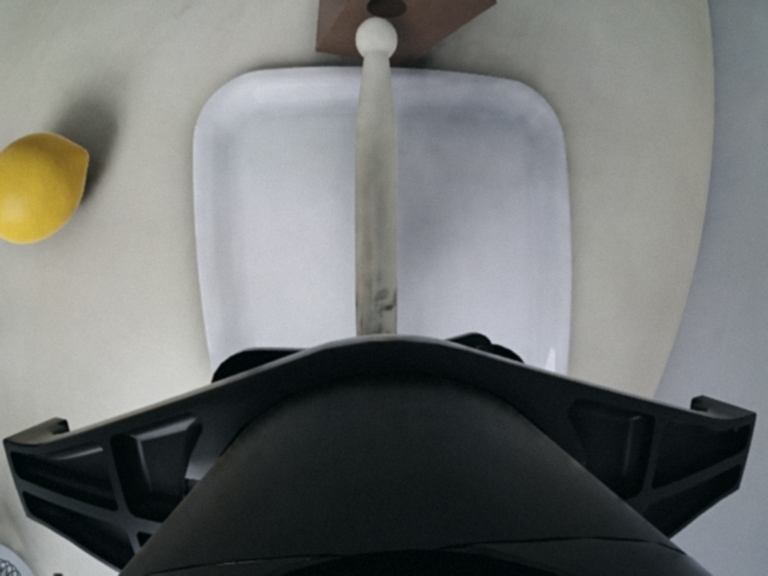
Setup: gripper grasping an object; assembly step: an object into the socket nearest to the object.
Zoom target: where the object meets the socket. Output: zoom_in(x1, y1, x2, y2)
zoom_in(300, 0, 460, 160)
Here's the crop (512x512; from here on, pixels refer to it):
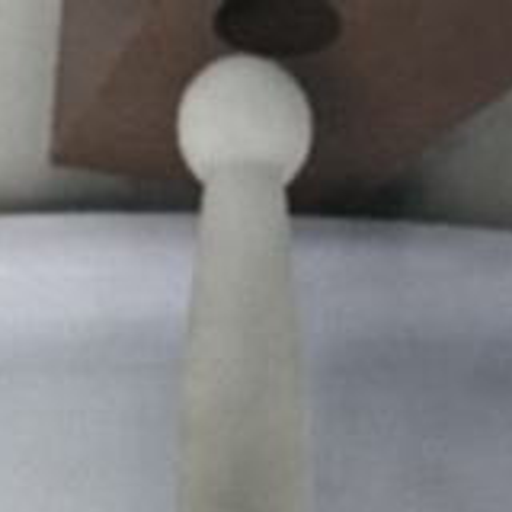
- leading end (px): [245, 62]
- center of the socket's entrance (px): [277, 24]
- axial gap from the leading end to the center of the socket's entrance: 9 mm
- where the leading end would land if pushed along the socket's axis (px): [246, 6]

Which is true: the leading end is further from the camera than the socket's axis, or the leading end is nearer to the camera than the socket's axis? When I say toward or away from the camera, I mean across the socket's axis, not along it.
nearer

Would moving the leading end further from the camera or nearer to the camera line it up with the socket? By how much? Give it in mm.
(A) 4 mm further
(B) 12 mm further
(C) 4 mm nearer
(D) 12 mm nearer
A

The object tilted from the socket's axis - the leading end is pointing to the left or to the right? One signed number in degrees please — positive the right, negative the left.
-1
